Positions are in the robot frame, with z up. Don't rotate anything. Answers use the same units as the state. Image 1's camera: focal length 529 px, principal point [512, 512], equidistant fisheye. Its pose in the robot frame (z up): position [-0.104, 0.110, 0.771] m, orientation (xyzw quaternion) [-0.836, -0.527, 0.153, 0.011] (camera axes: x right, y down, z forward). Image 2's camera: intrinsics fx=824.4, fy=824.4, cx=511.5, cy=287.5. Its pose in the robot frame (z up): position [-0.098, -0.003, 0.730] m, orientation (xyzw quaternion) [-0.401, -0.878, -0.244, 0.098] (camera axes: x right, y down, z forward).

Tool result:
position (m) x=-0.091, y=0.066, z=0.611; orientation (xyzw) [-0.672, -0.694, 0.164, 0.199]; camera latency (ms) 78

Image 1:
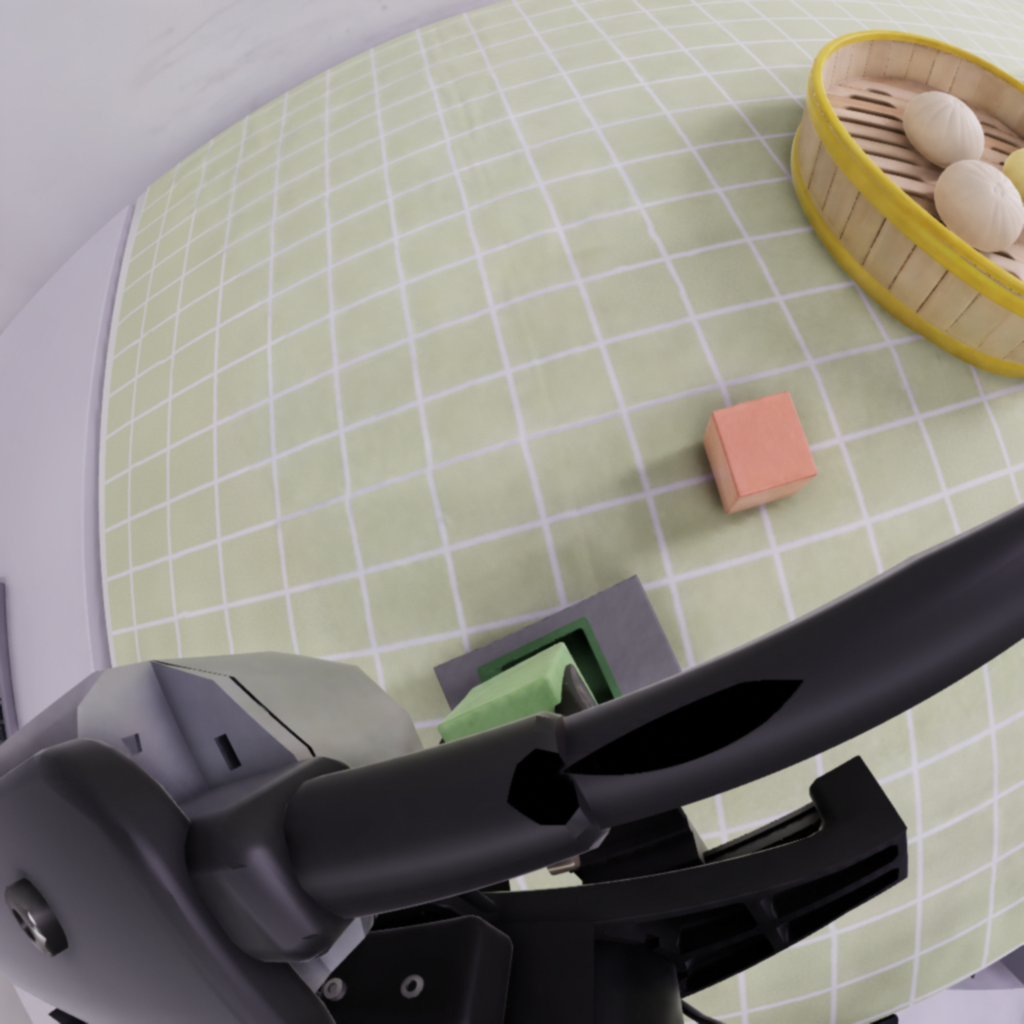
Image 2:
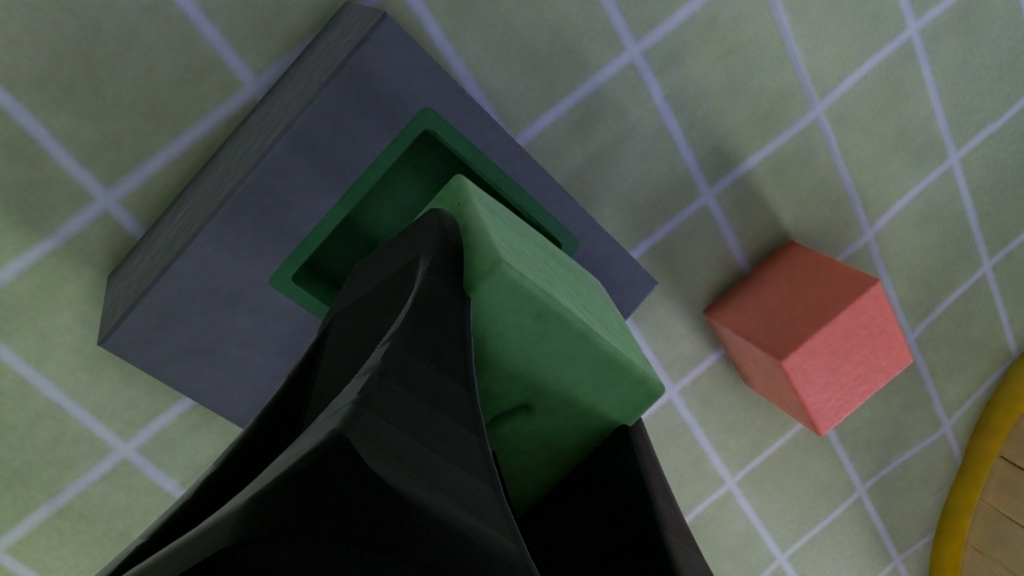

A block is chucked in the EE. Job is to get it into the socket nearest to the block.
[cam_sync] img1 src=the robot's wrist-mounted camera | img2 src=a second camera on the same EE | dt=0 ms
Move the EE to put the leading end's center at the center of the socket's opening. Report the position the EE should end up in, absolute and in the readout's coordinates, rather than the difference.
x=-0.091, y=0.066, z=0.589
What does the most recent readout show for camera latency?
78 ms
